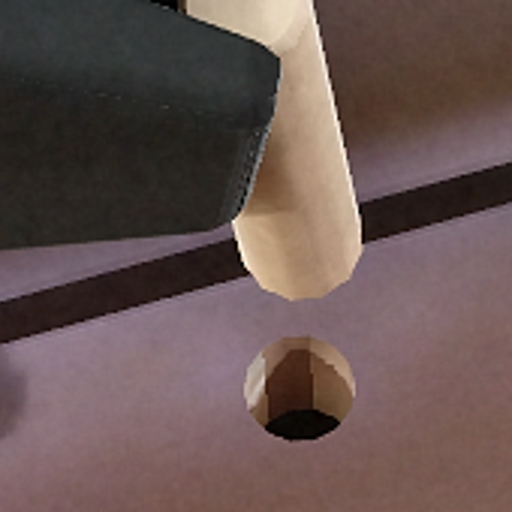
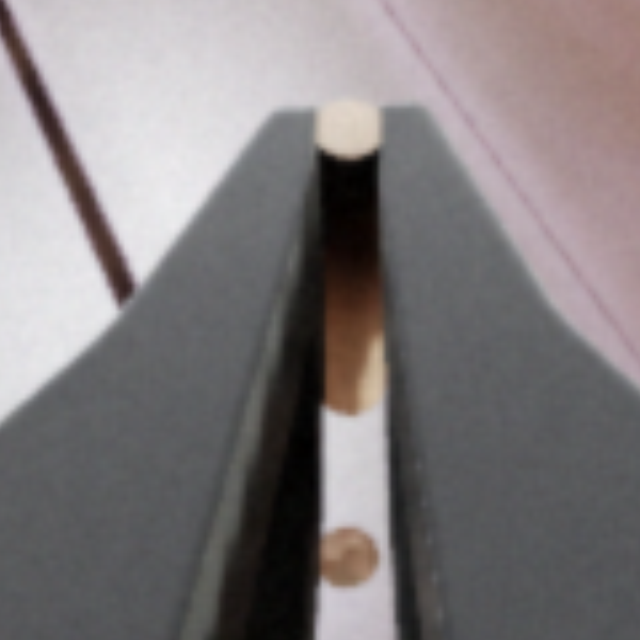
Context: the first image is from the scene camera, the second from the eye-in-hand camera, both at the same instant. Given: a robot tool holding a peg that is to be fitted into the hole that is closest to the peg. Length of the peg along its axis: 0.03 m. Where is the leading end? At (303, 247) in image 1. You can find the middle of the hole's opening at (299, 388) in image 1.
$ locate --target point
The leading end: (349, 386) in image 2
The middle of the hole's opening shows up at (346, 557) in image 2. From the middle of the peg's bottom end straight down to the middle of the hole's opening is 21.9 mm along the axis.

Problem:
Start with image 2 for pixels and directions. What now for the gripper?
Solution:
Swing the peg's tail end 4° further from the camera, pivoting on its leading end. Shift the peg 0.6 mm nearer to the camera. Then slide it straight in.
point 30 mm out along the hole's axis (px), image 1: (286, 191)
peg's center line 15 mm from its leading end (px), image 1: (274, 130)
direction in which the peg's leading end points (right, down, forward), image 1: [0.06, 0.25, 0.97]
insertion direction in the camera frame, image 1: [-0.01, 0.22, 0.97]
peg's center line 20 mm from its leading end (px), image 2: (349, 223)
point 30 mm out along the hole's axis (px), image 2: (353, 324)
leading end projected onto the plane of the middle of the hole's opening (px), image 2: (344, 550)
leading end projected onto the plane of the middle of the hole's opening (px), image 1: (311, 387)
